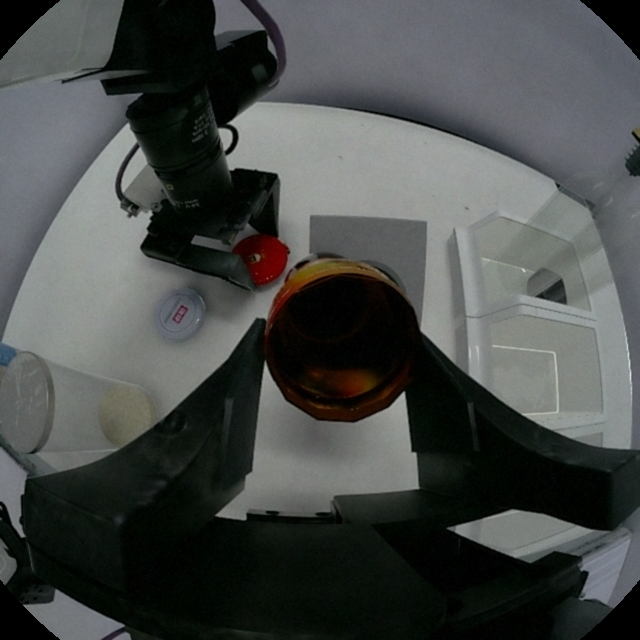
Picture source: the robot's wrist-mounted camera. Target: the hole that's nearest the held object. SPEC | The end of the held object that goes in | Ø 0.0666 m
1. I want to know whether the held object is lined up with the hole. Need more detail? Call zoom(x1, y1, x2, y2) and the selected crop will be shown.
zoom(180, 140, 480, 440)
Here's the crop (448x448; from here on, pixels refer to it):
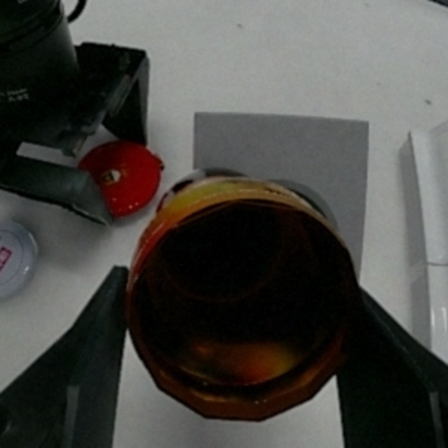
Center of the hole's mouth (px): (276, 247)
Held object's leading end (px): (214, 225)
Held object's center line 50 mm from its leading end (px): (221, 244)
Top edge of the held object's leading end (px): (214, 169)
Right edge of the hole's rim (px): (332, 246)
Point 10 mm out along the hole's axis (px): (280, 250)
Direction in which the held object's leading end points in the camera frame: [-0.05, -0.27, 0.96]
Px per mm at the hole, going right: 1.7
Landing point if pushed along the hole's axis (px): (213, 224)
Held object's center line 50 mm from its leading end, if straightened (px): (222, 243)

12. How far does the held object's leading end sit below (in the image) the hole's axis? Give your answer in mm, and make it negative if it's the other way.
-13.2

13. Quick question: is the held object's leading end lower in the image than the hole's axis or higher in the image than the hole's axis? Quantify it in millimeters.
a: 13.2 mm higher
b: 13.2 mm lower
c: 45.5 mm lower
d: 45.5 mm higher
a

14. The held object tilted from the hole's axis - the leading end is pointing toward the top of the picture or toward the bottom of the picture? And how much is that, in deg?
Up, 1 degree

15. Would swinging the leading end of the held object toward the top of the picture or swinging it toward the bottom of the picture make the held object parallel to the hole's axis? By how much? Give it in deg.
Down, 1 degree

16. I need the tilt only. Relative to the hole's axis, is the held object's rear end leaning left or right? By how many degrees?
0 degrees
